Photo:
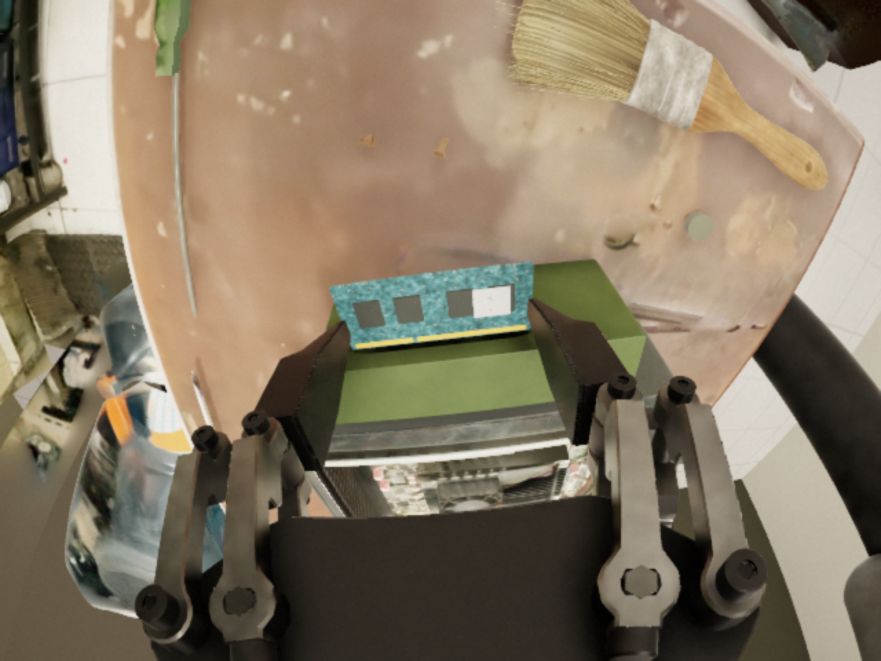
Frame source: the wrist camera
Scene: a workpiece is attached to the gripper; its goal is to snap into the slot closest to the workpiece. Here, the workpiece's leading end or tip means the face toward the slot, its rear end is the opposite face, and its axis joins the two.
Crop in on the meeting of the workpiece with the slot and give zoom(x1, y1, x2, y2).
zoom(240, 100, 590, 450)
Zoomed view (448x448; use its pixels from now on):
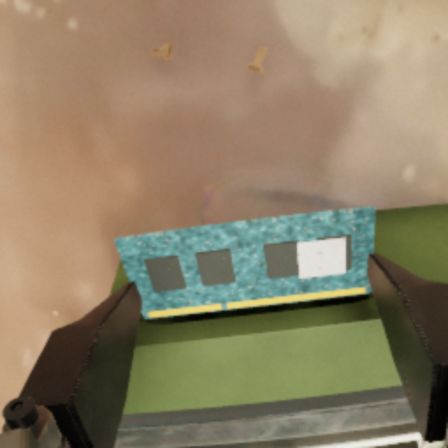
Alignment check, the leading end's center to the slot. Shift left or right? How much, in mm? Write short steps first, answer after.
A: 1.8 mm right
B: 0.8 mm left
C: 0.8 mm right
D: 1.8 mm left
Leading end at (256, 305), slot at (259, 308)
Gap along the axis ≈ 1.7 mm
Pushed straight in, it lands at (257, 309)
Its miss has a component of 2.8 px left
Scale that way ≈ 3.41 px/mm
Offset = 2.8 / 3.41 = 0.8 mm
=> C
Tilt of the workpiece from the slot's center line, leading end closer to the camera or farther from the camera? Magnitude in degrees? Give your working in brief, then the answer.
Leading end at (256, 305)
20 mm back along its center line: (247, 252)
If it were straight, that would be at (247, 248)
The difference has a component of 3.7 px closer to the camera
At about 2.1 px/mm, that's 3.7 / 2.1 = 1.8 mm
Its rear end leans asin(1.8 / 20) = 5° that way, so its leading end points farther from the camera
=> farther, 5°
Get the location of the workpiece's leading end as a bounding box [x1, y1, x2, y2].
[144, 290, 371, 319]
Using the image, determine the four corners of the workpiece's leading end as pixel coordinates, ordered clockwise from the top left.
(144, 316), (370, 290), (371, 293), (144, 319)
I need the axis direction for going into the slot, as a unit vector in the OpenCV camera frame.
[0.12, 0.77, 0.63]
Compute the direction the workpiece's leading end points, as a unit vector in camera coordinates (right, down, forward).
[0.12, 0.71, 0.69]
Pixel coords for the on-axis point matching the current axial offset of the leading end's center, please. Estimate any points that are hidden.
(259, 304)
